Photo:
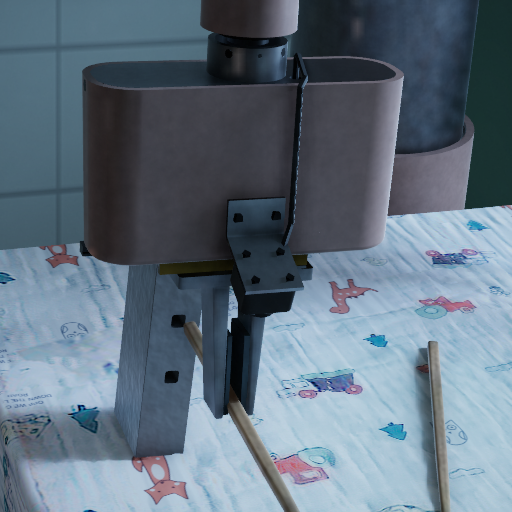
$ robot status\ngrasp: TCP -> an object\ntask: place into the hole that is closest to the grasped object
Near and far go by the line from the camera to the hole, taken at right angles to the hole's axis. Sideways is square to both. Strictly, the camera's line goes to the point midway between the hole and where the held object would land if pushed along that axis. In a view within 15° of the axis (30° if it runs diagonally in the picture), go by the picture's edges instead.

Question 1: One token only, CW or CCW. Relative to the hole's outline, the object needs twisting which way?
CW
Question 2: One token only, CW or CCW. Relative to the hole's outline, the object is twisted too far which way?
CCW
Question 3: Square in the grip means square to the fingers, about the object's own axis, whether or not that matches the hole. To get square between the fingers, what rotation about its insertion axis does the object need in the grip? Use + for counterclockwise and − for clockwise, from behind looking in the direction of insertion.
-9°
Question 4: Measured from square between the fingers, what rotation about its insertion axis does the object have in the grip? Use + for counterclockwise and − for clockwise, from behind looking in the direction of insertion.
9°
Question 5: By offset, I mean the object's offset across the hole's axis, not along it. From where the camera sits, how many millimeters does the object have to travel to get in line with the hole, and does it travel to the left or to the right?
3.5 mm, to the left
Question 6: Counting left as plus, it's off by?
-3.5 mm
